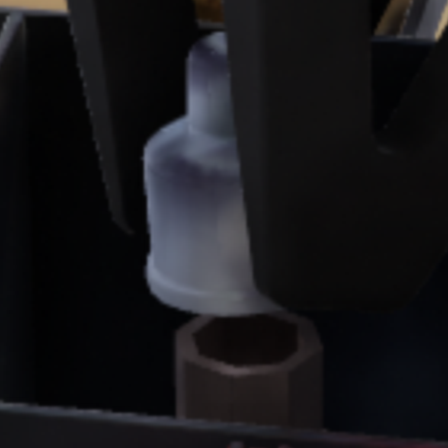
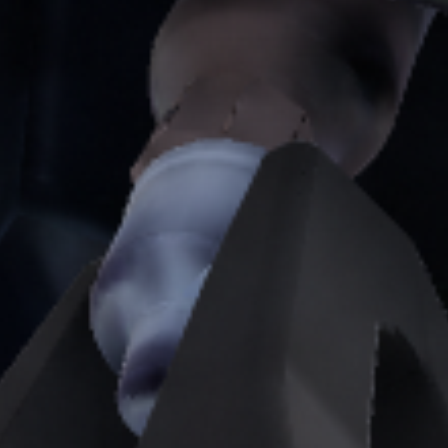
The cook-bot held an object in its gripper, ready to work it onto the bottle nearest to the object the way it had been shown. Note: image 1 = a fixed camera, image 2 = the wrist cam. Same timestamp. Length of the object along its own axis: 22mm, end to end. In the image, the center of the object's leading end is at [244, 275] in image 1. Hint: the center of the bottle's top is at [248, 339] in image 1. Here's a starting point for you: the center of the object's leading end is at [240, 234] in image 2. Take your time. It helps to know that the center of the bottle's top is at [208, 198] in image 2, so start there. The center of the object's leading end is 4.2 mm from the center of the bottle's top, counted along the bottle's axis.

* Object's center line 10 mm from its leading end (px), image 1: [236, 169]
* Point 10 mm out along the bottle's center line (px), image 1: [248, 237]
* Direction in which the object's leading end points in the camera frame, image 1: [0.09, 0.92, 0.39]
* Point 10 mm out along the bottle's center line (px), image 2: [164, 276]
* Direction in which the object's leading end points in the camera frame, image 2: [0.35, -0.41, 0.84]
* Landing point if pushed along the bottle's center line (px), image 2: [256, 202]
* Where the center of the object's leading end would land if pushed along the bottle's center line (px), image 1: [244, 317]
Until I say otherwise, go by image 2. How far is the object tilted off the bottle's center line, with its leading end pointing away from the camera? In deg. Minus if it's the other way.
5
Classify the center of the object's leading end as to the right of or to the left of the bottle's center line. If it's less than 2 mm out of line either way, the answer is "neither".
Right
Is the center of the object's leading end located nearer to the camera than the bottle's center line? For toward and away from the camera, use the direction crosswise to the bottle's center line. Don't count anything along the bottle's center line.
Yes
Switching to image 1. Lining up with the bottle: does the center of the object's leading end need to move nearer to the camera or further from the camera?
Nearer
